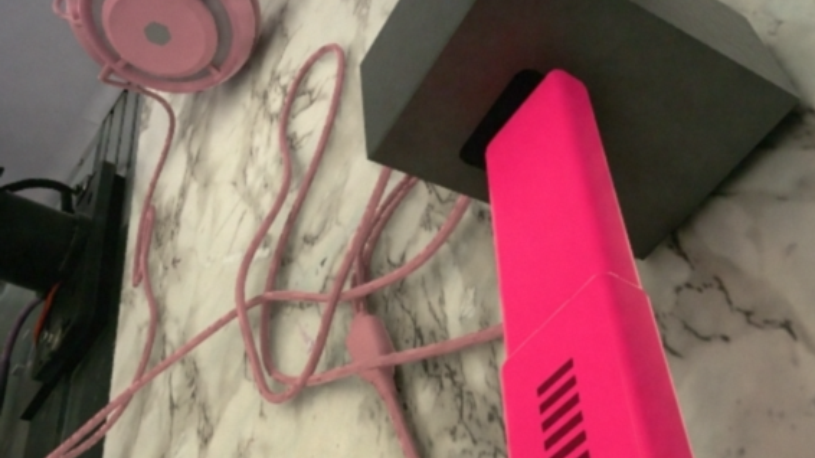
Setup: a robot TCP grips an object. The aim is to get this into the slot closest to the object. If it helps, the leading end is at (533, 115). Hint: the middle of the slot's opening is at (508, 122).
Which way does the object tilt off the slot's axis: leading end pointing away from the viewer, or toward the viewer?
away
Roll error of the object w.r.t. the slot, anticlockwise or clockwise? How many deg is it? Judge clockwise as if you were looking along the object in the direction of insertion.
clockwise, 4°
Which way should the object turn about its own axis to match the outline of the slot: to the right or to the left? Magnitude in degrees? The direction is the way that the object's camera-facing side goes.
left, 4°
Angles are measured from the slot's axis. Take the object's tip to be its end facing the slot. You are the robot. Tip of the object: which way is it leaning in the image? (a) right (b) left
a
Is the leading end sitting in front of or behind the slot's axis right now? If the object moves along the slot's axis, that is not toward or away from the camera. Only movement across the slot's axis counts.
in front
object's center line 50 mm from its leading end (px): (565, 287)
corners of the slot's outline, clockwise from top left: (522, 64), (565, 85), (495, 175), (453, 158)
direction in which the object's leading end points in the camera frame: [-0.12, -0.66, 0.74]
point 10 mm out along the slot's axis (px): (516, 152)
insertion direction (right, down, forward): [-0.20, -0.70, 0.68]
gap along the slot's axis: 0.36 cm
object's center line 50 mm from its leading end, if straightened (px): (589, 298)
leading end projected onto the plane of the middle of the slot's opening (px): (530, 104)
